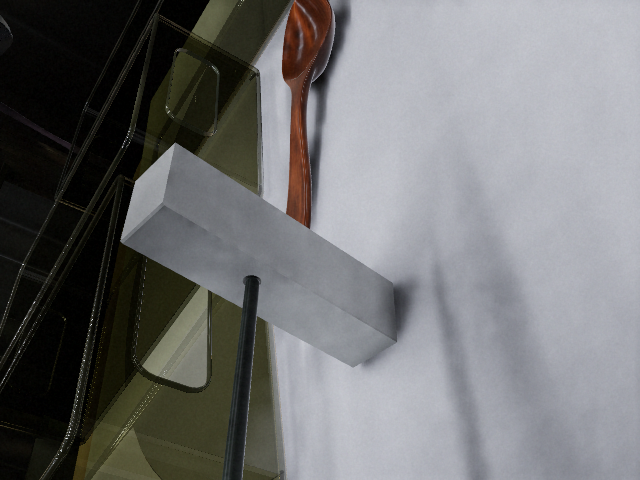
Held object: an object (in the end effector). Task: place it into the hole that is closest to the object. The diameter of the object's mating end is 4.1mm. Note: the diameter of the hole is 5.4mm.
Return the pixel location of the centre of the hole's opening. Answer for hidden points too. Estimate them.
(251, 281)

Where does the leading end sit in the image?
(252, 279)

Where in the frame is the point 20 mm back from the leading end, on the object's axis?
(246, 339)

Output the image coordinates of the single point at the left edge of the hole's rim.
(242, 280)

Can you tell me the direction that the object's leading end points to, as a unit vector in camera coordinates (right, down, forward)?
[0.02, -0.73, 0.68]

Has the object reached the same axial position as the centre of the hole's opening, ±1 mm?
No

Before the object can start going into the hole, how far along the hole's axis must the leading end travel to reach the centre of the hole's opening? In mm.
3.6 mm

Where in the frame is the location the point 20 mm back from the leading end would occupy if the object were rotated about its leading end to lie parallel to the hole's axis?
(248, 339)

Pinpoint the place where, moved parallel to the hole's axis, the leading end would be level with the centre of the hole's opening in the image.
(253, 269)

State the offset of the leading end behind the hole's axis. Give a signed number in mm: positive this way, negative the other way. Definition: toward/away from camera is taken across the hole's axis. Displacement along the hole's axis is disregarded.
-5.0

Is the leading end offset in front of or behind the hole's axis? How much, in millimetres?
5.0 mm in front

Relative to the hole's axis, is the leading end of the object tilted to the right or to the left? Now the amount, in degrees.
1° right
